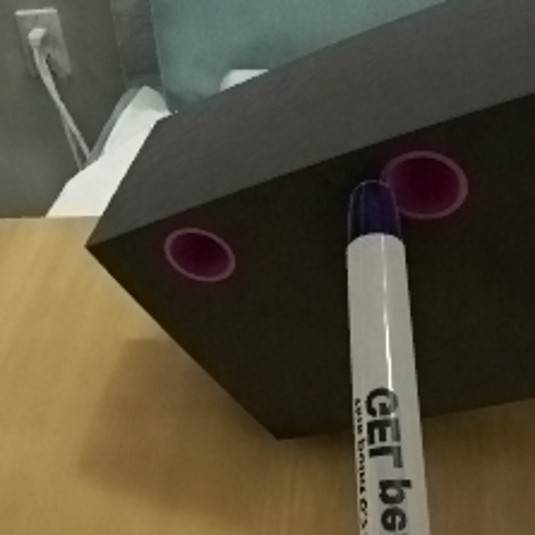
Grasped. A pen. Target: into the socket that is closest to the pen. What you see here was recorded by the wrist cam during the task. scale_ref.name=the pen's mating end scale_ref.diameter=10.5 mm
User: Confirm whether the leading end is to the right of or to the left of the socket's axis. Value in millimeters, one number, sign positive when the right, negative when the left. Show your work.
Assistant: Leading end at [371, 188], socket at [423, 186]
Gap along the axis ≈ 1.8 mm
Pushed straight in, it lands at [373, 182]
Its miss has a component of 50.4 px to the left
Scale that way ≈ 5.16 px/mm
Offset = 50.4 / 5.16 = 9.8 mm
Answer: -9.8
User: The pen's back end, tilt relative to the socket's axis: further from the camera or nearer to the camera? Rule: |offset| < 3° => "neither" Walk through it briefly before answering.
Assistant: If it were straight, the pen would be seen about 40° from end-on
It's seen about 51° from end-on
Its back end leans 51 - 40 = 11° further from the camera, so its leading end points nearer to the camera
Answer: Further
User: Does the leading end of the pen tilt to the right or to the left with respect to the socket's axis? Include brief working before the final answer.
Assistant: Leading end at [371, 188]
50 mm back along its center line: [386, 438]
If it were straight, that would be at [329, 408]
The difference has a component of 60.5 px to the right
At about 6.62 px/mm, that's 60.5 / 6.62 = 9.1 mm
Its back end leans asin(9.1 / 50) = 10° that way, so its leading end points to the left
Answer: Left
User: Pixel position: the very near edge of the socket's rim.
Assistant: [428, 157]
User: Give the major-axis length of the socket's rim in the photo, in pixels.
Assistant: 74
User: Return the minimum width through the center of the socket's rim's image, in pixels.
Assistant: 57
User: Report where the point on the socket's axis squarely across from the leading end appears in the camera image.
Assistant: [422, 192]
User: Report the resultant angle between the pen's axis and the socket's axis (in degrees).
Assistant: 15
